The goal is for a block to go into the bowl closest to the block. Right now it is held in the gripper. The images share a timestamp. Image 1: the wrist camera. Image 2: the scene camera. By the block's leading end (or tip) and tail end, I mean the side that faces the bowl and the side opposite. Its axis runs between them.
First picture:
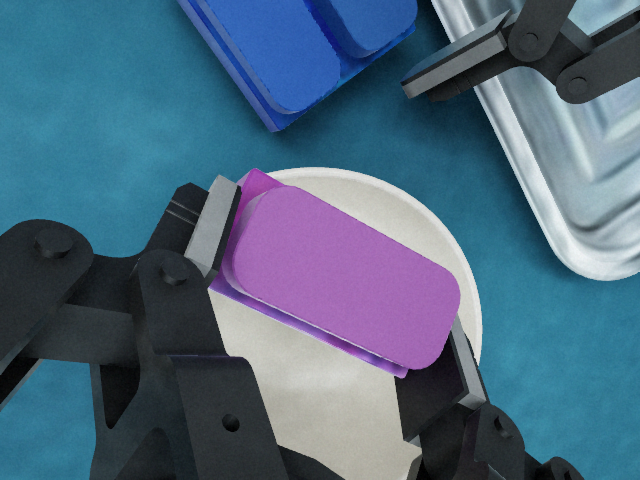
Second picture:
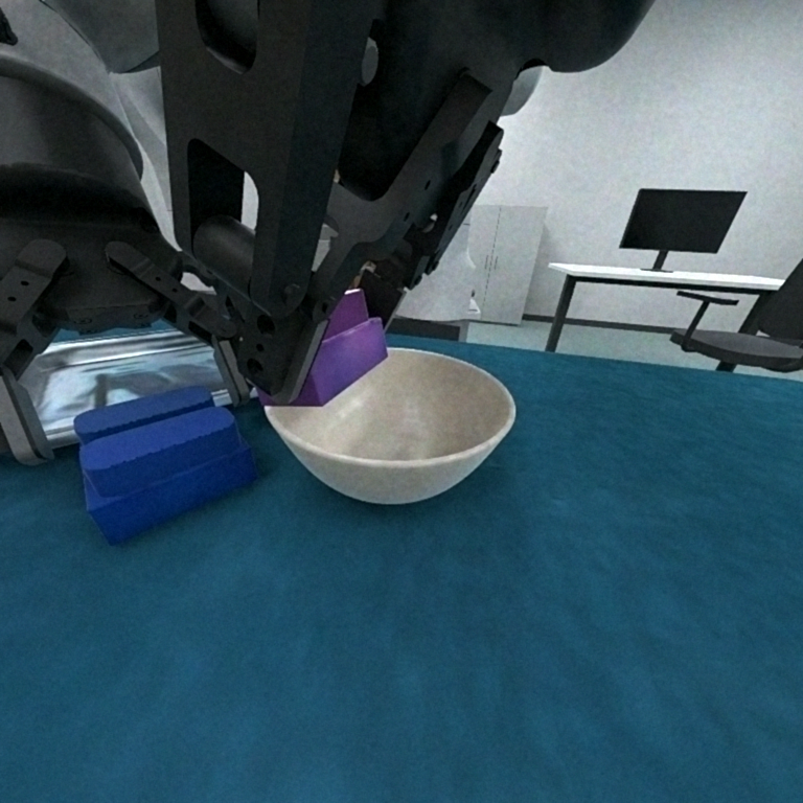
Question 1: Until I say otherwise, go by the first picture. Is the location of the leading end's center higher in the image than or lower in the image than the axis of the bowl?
Higher
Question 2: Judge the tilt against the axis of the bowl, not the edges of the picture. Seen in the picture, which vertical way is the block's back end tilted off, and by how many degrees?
Up, 12°
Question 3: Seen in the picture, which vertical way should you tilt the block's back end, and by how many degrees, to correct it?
Down, 12°
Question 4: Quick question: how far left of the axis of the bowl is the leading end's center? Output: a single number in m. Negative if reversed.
0.0036
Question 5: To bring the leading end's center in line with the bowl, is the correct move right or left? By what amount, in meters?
0.0036 m right
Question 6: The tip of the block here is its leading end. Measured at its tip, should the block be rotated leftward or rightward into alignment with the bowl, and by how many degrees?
Rightward, 7°
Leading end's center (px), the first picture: (306, 277)
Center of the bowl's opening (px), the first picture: (314, 358)
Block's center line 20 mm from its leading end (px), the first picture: (332, 279)
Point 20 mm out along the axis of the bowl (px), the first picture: (330, 386)
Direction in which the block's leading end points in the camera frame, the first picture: [-0.36, 0.04, 0.93]
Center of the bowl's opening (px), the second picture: (392, 385)
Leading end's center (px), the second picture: (334, 379)
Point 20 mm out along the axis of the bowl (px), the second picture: (394, 347)
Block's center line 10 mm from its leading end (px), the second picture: (328, 358)
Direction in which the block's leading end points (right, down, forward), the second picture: [0.17, 0.91, 0.39]
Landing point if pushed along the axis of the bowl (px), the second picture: (335, 390)
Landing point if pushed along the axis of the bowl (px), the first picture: (302, 272)
